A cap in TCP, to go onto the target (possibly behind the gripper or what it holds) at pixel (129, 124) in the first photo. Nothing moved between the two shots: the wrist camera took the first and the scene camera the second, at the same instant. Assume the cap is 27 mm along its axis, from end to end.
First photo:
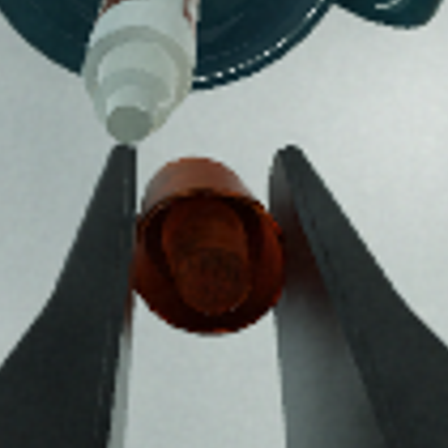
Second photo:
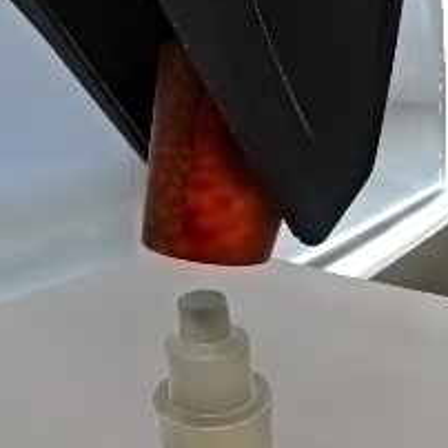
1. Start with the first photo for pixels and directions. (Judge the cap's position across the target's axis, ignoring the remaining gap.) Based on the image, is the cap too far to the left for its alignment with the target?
No
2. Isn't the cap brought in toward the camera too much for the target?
No
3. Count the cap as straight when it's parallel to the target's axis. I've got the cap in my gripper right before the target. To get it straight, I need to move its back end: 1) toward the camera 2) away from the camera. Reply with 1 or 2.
2
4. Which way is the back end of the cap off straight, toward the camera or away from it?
Toward the camera, by 15°.
